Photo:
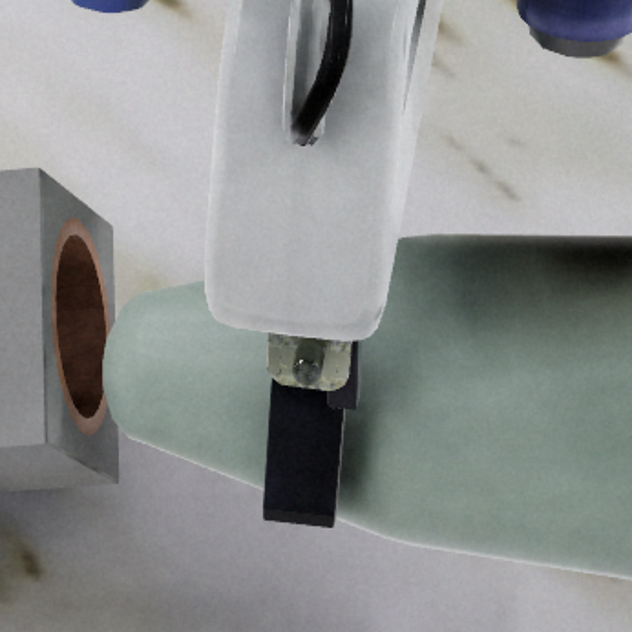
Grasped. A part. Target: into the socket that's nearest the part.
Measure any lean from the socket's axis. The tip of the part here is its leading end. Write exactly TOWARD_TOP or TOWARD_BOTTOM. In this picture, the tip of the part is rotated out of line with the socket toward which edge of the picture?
TOWARD_TOP

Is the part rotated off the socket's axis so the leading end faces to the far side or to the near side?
near side

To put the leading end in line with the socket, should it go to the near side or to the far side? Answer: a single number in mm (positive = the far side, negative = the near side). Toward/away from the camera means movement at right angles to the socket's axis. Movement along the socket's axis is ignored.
13.8

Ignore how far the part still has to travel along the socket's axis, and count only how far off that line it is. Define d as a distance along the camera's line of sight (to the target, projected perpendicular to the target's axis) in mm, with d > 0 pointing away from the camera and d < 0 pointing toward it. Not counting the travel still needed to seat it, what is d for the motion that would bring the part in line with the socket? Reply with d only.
13.8

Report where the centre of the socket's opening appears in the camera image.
(81, 326)

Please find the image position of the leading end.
(104, 362)

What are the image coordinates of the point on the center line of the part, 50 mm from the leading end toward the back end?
(316, 379)

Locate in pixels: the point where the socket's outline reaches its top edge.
(74, 233)

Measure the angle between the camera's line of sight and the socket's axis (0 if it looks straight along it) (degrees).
75°

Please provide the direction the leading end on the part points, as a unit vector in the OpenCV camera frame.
[-0.98, -0.08, 0.18]

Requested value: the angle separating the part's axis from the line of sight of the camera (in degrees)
80°

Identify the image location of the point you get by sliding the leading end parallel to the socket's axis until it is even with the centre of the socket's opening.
(69, 365)

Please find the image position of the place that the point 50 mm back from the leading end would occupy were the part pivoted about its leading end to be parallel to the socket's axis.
(312, 346)
